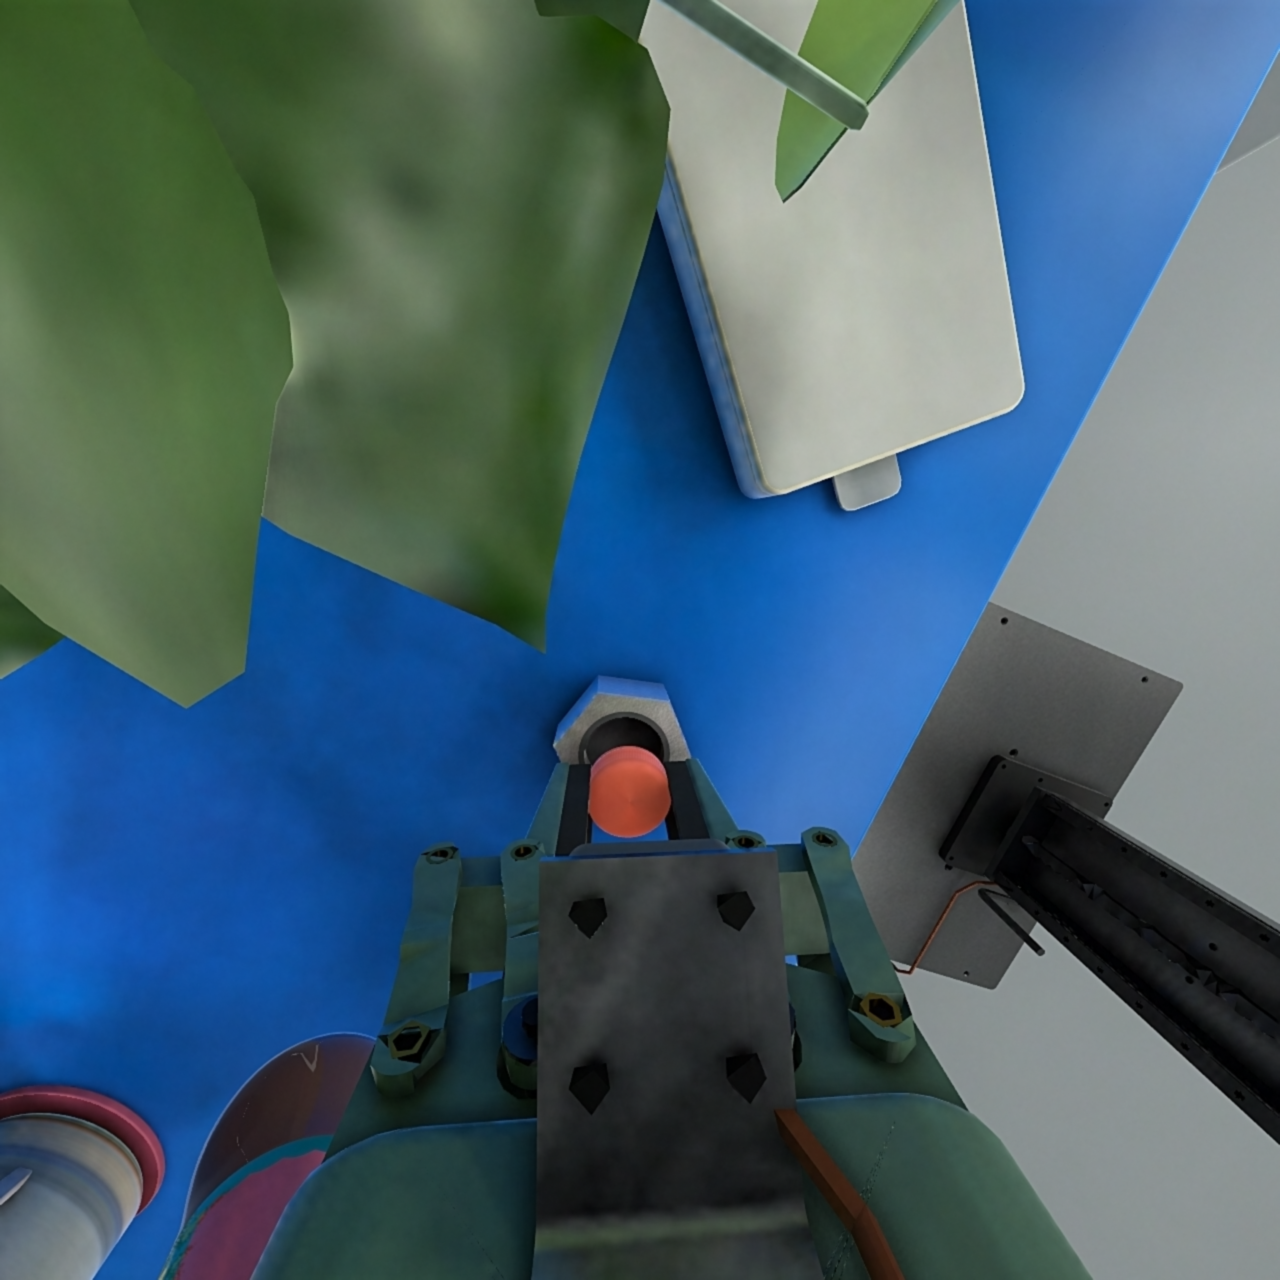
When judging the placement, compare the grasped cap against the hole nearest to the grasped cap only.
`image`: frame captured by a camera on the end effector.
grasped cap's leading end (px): (627, 780)
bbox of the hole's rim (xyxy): [584, 717, 663, 791]
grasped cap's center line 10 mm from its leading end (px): (628, 794)
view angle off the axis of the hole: 25°
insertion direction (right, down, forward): [-0.06, -0.22, 0.97]
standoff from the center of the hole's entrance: 11.3 mm
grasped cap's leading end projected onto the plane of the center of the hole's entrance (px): (626, 766)
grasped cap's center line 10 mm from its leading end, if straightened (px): (628, 795)
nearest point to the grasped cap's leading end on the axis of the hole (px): (625, 769)

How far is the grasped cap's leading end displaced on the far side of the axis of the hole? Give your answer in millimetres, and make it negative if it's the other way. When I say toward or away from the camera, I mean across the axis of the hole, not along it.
4.5

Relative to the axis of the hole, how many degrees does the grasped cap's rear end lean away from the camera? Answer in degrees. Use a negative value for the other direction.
-1
